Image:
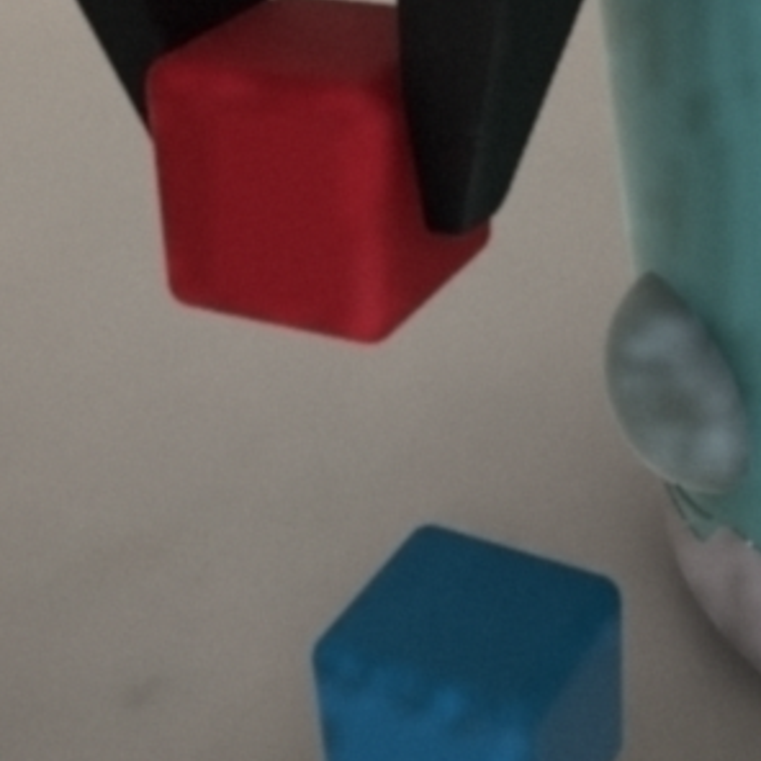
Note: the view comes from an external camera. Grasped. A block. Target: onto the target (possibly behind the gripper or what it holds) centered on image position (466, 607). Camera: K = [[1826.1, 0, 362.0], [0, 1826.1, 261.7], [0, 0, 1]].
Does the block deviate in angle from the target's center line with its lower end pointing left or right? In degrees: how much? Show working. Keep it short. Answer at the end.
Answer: Lower end at [334, 279]
20 mm back along its center line: [323, 94]
If it were straight, that would be at [315, 100]
The difference has a component of 7.8 px right
At about 10.36 px/mm, that's 7.8 / 10.36 = 0.8 mm
Its top leans asin(0.8 / 20) = 2° that way, so its lower end points left
Final answer: left, 2 deg
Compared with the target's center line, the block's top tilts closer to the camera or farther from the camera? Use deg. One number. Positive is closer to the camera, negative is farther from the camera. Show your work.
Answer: If it were straight, the block would be seen about 60° from end-on
It's seen about 64° from end-on
Its top leans 64 - 60 = 4° farther from the camera, so its lower end points closer to the camera
Final answer: -4
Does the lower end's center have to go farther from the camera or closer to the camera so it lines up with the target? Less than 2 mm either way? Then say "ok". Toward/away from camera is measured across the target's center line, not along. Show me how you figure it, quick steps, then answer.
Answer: Lower end at [334, 279], target at [466, 607]
Gap along the axis ≈ 37.1 mm
Pushed straight on, it lands at [364, 567]
Its miss has a component of 48.8 px farther from the camera
Scale that way ≈ 5.9 px/mm
Offset = 48.8 / 5.9 = 8.3 mm
Final answer: closer
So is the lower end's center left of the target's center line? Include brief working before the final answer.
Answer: Lower end at [334, 279], target at [466, 607]
Gap along the axis ≈ 37.1 mm
Pushed straight on, it lands at [364, 567]
Its miss has a component of 98.6 px left
Scale that way ≈ 9.14 px/mm
Offset = 98.6 / 9.14 = 10.8 mm
Final answer: yes
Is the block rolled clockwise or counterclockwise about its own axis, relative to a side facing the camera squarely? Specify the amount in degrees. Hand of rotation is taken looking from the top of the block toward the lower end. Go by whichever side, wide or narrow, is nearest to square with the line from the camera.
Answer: clockwise, 31 deg
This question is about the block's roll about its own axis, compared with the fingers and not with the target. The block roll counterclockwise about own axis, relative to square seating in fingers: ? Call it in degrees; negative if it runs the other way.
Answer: 0
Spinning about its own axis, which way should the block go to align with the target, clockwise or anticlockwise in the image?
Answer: It should go clockwise.
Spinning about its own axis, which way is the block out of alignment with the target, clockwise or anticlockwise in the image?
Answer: It's out anticlockwise.
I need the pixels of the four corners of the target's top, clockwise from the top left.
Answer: [421, 512], [622, 573], [519, 717], [306, 642]
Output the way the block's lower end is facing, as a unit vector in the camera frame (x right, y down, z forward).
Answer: [0.05, 0.90, 0.43]
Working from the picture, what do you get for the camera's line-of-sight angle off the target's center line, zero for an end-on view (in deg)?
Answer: 50 deg
